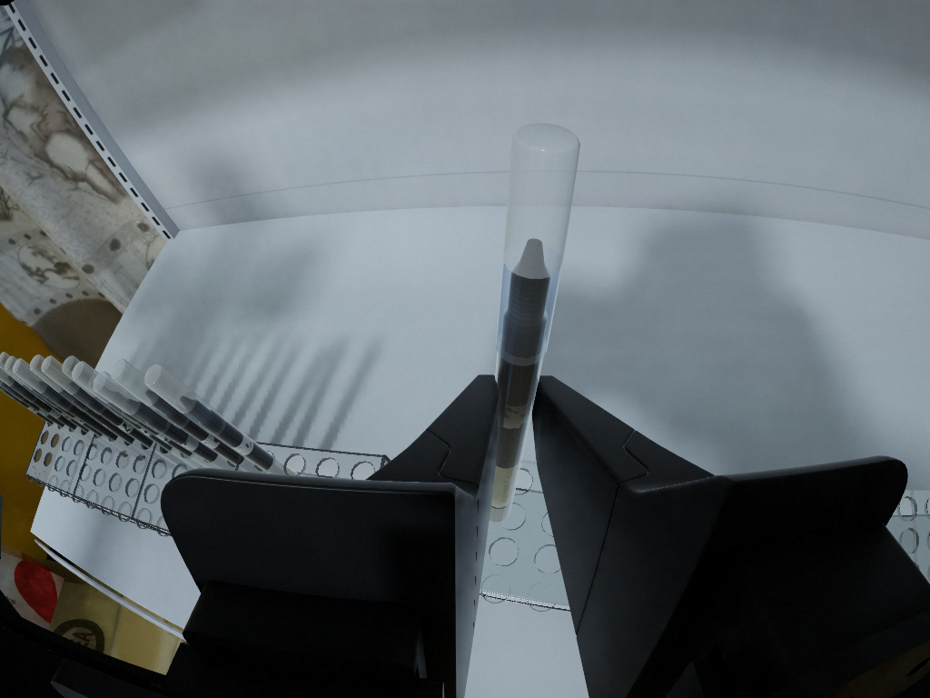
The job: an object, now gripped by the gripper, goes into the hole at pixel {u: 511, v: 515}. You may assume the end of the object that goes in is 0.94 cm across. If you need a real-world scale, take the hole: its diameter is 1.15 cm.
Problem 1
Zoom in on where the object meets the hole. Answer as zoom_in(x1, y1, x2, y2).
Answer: zoom_in(410, 450, 550, 590)
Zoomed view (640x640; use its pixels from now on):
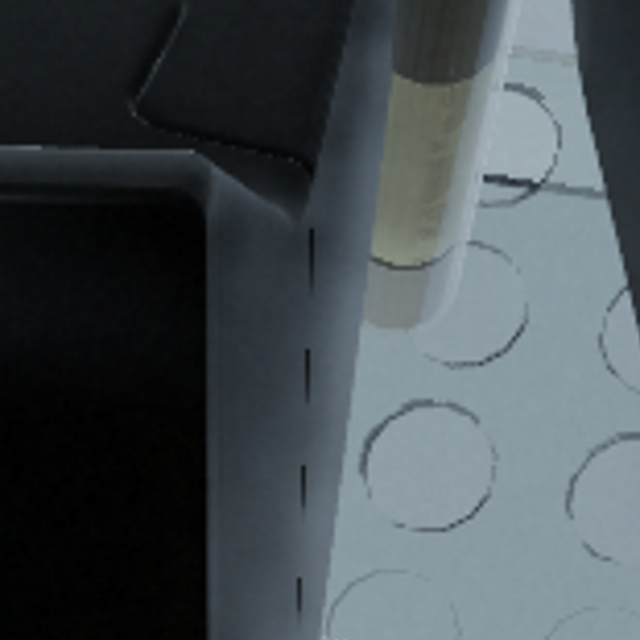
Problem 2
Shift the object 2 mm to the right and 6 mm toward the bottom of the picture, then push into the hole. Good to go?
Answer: Not yet. That move goes the wrong way. Tilt the object's back end 12° to the left and 8° toward the bottom of the picture, pivoting on its lower end. Shift the object 2 mm to the right and 6 mm toward the top of the picture. Then push it straight in.
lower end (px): [395, 279]
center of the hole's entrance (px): [462, 301]
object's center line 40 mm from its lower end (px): [434, 31]
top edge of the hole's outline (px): [460, 239]
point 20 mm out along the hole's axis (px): [434, 247]
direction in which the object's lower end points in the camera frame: [0.00, 0.66, 0.75]
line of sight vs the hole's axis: 15°
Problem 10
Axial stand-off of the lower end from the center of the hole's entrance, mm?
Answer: Hard to tell from nearly end-on: probably 22 to 43 mm. A look from the side would help.
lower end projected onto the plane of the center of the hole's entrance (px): [446, 363]
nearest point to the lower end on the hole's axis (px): [414, 208]
